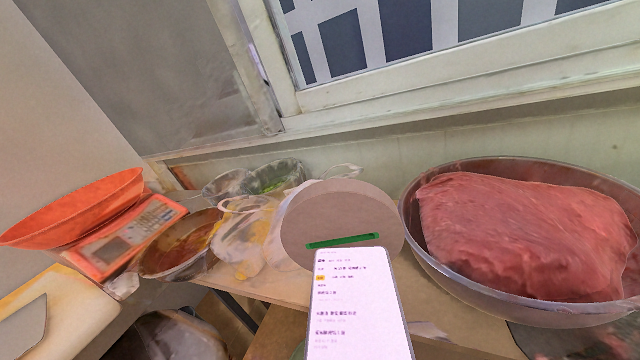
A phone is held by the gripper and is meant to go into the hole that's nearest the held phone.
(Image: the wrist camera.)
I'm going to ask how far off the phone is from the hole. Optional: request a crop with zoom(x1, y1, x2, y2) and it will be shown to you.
zoom(200, 120, 440, 360)
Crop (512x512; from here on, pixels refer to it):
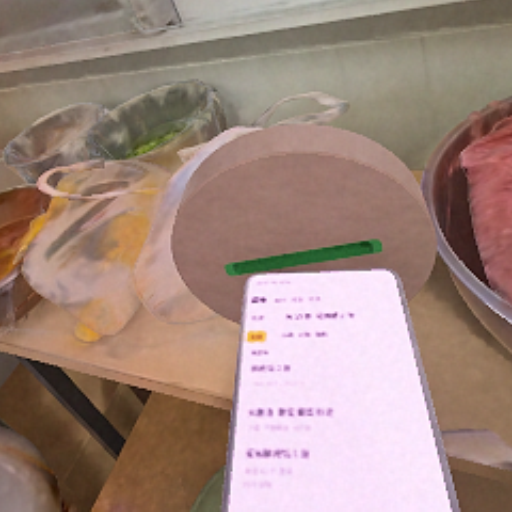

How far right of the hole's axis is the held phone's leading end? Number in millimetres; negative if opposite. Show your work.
Leading end at (320, 273), hole at (300, 258)
Gap along the axis ≈ 17.8 mm
Pushed straight in, it lands at (318, 246)
Its miss has a component of 18.3 px right
Scale that way ≈ 1.86 px/mm
Offset = 18.3 / 1.86 = 9.8 mm
Answer: 9.8

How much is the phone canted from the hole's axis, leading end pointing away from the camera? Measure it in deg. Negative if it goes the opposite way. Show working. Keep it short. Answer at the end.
If it were straight, the phone would be seen about 50° from end-on
It's seen about 48° from end-on
Its tail end leans 50 - 48 = 2° closer to the camera, so its leading end points farther from the camera
Answer: 2

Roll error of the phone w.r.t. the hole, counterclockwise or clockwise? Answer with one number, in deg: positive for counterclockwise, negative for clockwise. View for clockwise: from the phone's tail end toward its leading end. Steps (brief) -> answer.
Across its leading end, its midline runs from (252, 276) to (390, 270)
Matched to the hole, that would run from (254, 283) to (390, 262)
So it's rolled about 10° clockwise
Answer: -10

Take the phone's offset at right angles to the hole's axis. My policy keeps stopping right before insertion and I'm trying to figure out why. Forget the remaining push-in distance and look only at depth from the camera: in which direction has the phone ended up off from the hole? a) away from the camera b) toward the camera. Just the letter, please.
b

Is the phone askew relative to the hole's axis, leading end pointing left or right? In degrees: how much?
0°
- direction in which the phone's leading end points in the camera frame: [0.06, -0.52, 0.85]
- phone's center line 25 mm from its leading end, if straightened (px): (323, 316)
